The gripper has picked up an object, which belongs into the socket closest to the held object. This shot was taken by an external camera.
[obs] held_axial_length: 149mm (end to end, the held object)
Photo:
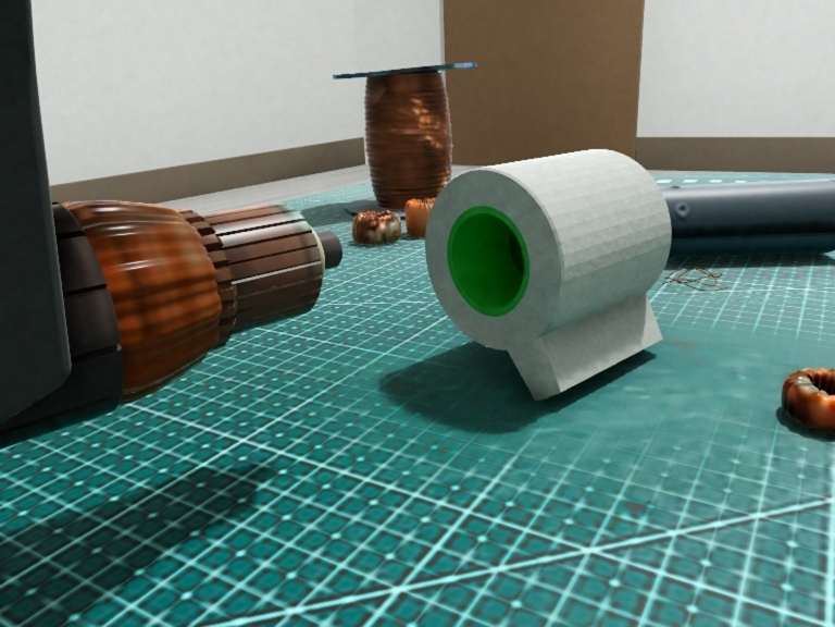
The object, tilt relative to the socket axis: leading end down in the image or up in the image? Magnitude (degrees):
Up, 0.6°
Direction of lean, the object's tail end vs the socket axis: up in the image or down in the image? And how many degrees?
Down, 0.6°
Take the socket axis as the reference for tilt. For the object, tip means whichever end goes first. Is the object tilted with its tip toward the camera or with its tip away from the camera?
It's tilted 1.7° with its tip away from the camera.
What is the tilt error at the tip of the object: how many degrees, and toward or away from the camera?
1.7° away from the camera
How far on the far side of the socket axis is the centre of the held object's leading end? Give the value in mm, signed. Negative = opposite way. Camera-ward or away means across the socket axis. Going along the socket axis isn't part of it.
0.4
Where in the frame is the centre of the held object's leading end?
[332, 248]
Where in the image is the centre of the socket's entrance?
[486, 262]
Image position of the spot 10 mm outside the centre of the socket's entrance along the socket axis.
[453, 272]
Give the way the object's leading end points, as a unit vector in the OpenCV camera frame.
[0.72, -0.25, 0.64]
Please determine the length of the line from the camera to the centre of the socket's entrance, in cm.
14.4 cm
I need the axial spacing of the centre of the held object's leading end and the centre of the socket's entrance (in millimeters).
36.4 mm
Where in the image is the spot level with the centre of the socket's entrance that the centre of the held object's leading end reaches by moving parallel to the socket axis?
[473, 216]
